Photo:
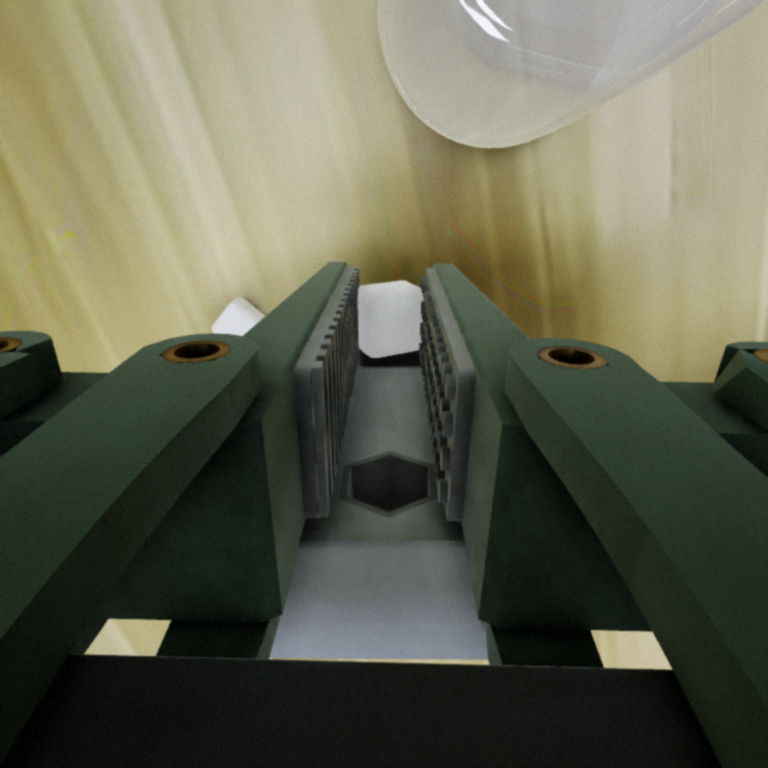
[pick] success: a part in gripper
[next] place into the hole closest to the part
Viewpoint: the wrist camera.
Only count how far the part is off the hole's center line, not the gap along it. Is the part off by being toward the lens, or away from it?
Toward the lens, 3.2 mm.
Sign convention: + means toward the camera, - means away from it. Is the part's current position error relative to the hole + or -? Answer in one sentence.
The error is +.
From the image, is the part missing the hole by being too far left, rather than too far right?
Yes
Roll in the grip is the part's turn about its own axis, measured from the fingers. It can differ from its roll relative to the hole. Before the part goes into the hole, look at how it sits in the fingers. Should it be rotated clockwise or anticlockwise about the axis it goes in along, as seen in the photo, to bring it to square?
It should be rotated clockwise.
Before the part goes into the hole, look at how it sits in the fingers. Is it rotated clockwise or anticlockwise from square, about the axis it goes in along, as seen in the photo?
It's rotated anticlockwise from square.
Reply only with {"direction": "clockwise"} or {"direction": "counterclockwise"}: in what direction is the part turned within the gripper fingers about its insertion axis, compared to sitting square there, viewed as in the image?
{"direction": "counterclockwise"}
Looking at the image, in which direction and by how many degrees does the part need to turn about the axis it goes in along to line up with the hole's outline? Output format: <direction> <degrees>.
clockwise 24
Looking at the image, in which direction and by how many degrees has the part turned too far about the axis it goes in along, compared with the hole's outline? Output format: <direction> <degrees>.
counterclockwise 24
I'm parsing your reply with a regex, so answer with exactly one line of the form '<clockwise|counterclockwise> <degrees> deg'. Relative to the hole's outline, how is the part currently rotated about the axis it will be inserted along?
counterclockwise 24 deg
